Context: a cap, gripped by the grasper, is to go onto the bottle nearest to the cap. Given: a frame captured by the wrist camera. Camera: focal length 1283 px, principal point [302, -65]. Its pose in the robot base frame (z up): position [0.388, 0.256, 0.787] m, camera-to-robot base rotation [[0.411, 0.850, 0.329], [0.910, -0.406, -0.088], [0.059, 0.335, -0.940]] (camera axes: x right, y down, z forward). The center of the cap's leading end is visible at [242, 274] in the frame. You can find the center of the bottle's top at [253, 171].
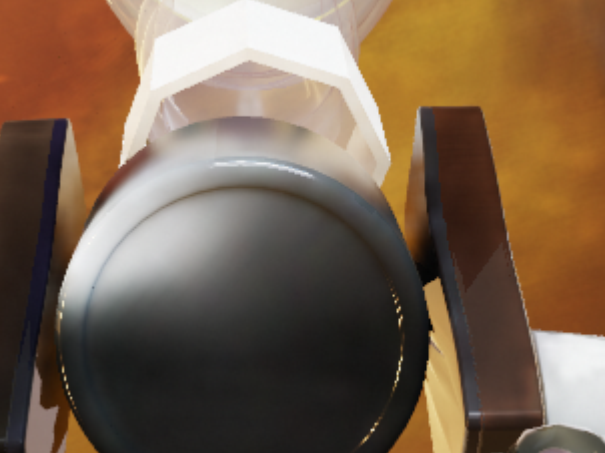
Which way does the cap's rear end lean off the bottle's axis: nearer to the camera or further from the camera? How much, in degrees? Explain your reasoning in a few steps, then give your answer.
Leading end at [242, 274]
10 mm back along its center line: [243, 312]
If it were straight, that would be at [243, 333]
The difference has a component of 19.7 px nearer to the camera
At about 8.51 px/mm, that's 19.7 / 8.51 = 2.3 mm
Its rear end leans asin(2.3 / 10) = 13° that way, so its leading end points further from the camera
Answer: 13 deg nearer

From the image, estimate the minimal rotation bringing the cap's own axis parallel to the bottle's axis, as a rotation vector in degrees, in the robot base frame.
[5, 12, 0]

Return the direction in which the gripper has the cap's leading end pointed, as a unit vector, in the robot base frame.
[0.21, -0.09, -0.97]

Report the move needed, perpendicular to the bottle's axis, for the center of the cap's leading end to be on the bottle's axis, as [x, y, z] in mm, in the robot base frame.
[-6.7, 4.7, 0.0]

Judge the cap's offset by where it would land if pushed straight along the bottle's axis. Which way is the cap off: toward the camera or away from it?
Away from the camera, 8.0 mm.

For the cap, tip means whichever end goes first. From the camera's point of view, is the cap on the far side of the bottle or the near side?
The far side

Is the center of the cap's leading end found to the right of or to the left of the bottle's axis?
left

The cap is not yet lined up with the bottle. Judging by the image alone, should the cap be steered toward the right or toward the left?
Toward the right

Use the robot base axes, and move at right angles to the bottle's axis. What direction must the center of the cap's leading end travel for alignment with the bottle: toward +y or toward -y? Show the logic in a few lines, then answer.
Move to the right ≈ 1.7 mm, along [0.40, 0.92, 0.00]
Move further from the camera ≈ -8.0 mm, along [0.92, -0.40, 0.00]
y: 1.7 × 0.92 + -8.0 × -0.4 = 4.8 mm
Answer: +y

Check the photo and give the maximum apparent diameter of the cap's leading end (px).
328

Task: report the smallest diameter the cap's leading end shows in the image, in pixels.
315

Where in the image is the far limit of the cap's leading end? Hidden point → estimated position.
[247, 432]

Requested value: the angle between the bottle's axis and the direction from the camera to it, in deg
30

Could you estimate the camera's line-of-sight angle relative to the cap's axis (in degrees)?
21

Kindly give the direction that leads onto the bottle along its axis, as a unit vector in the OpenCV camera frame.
[-0.06, -0.34, 0.94]

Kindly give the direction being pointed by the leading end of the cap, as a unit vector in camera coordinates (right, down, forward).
[-0.06, -0.11, 0.99]

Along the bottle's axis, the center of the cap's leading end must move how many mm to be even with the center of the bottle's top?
7.6 mm

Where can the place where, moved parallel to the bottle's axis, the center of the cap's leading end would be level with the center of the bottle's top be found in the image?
[241, 235]

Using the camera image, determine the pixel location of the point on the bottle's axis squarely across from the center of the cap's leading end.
[255, 208]
